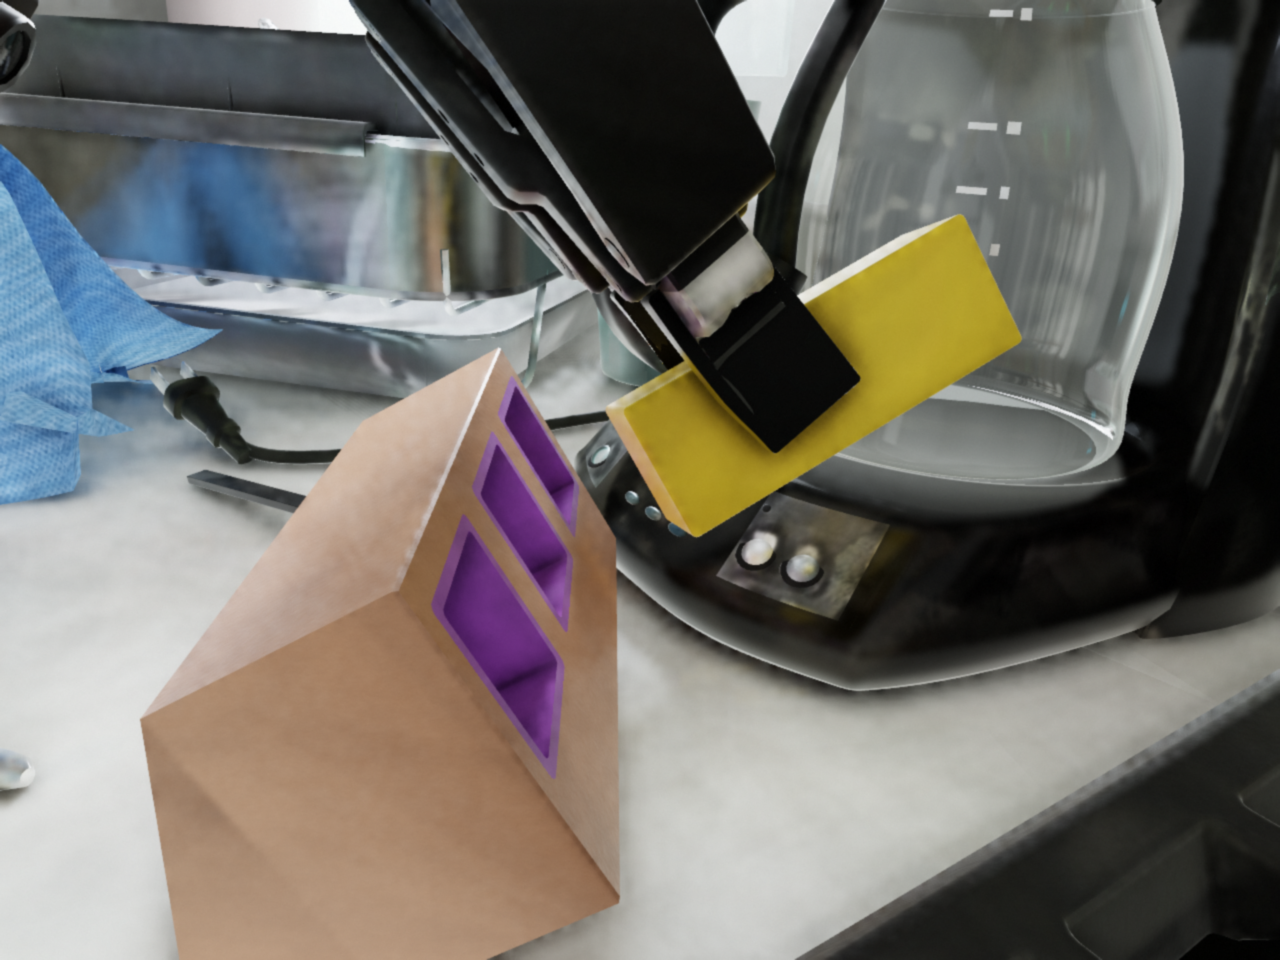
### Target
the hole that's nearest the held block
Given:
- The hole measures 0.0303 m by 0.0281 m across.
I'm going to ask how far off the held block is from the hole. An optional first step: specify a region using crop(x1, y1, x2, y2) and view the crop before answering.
crop(240, 70, 980, 810)
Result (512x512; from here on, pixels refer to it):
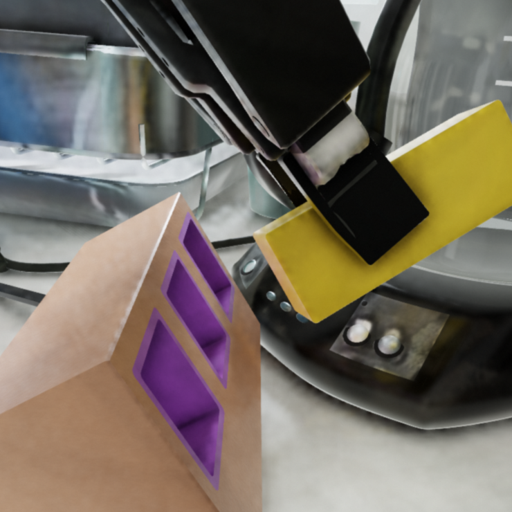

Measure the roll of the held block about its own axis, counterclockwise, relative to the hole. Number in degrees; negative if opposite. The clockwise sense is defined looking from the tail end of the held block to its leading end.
-11

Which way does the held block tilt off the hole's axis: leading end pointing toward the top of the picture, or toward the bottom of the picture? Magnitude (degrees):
down, 4°

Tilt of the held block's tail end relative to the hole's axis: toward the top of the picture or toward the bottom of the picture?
up

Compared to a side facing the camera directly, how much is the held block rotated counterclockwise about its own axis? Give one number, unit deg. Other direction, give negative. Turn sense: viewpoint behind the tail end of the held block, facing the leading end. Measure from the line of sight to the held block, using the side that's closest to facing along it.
9

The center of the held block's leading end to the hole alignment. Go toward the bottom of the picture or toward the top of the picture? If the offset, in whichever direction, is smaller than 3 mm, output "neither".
neither

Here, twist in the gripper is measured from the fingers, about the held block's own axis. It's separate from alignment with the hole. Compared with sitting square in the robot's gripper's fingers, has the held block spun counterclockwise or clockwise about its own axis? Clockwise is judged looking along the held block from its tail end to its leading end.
clockwise

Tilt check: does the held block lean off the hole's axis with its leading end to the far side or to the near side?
near side

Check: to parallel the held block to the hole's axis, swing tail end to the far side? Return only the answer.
no

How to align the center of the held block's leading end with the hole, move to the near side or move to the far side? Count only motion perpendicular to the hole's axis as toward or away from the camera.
near side
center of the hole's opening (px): (199, 316)
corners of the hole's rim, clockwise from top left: (177, 258), (226, 335), (222, 380), (166, 294)
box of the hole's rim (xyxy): [166, 258, 226, 380]
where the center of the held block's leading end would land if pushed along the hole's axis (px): (202, 316)
